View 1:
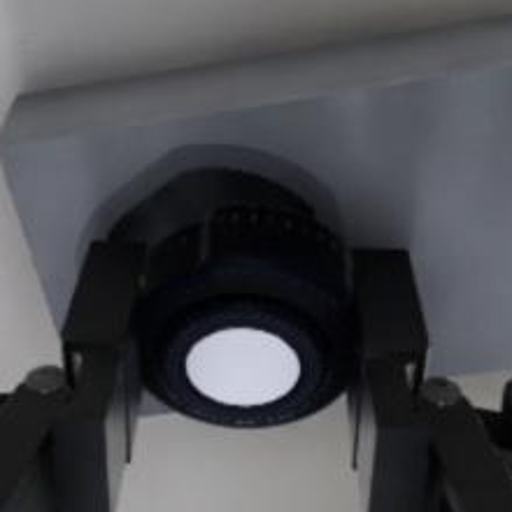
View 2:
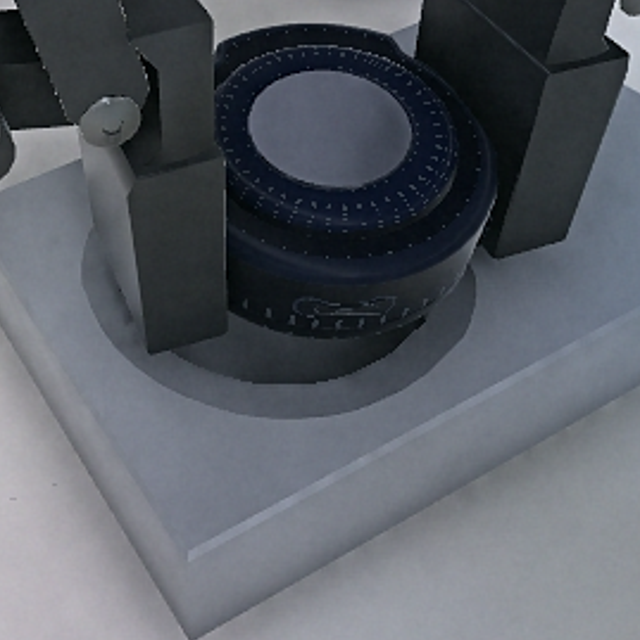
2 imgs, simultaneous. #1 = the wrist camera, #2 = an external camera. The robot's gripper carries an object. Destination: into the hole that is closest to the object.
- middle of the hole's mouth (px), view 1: (216, 273)
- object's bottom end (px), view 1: (248, 292)
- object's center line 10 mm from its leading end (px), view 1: (245, 350)
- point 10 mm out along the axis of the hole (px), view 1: (213, 318)
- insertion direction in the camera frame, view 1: [0.02, -0.48, 0.88]
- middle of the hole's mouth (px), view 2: (269, 252)
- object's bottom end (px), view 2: (310, 203)
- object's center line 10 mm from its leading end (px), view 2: (324, 134)
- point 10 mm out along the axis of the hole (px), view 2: (273, 177)
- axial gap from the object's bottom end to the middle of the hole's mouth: 5 mm
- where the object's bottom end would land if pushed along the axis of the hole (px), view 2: (307, 238)
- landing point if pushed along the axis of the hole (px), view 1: (248, 271)
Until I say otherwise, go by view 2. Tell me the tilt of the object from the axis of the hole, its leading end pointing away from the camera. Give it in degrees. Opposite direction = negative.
8
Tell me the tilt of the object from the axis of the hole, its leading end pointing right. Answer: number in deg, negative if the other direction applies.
-4
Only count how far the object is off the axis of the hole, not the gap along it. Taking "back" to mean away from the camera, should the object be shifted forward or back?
forward
